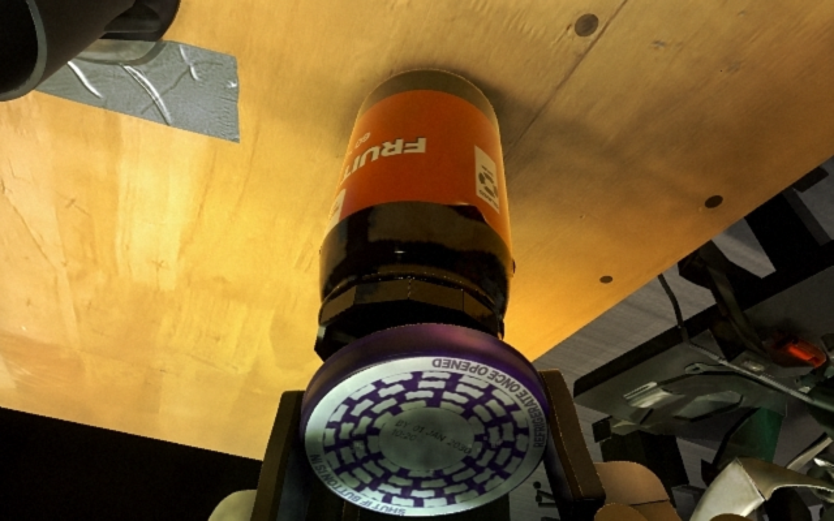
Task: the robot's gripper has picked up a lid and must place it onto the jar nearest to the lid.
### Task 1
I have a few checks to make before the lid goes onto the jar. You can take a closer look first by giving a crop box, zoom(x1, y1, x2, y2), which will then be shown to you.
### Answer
zoom(260, 131, 650, 521)
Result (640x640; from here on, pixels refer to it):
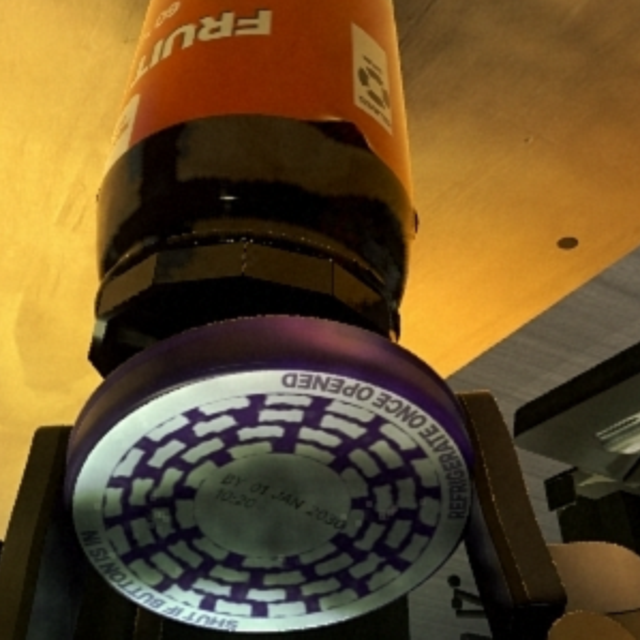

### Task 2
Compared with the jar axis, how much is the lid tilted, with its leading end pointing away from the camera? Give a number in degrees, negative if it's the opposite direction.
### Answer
18

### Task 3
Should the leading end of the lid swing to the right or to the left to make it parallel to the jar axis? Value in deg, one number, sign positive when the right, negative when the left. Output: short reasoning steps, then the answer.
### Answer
Leading end at (270, 470)
10 mm back along its center line: (273, 522)
If it were straight, that would be at (266, 532)
The difference has a component of 5.3 px to the right
At about 6.36 px/mm, that's 5.3 / 6.36 = 0.8 mm
Its tail end leans asin(0.8 / 10) = 5° that way, so its leading end points to the left
Final answer: 5

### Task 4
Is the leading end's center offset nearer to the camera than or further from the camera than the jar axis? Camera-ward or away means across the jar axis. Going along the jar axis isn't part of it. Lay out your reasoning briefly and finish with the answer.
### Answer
Leading end at (270, 470), jar at (243, 369)
Gap along the axis ≈ 22.2 mm
Pushed straight on, it lands at (276, 354)
Its miss has a component of 17.0 px nearer to the camera
Scale that way ≈ 2.67 px/mm
Offset = 17.0 / 2.67 = 6.4 mm
Final answer: Nearer
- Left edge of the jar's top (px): (88, 358)
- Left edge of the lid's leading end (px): (68, 468)
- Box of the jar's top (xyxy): [89, 275, 397, 436]
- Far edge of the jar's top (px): (240, 436)
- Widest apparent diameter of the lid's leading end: 403 px
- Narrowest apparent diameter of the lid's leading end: 275 px
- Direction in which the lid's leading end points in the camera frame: [-0.03, -0.51, 0.86]
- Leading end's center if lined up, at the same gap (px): (233, 482)
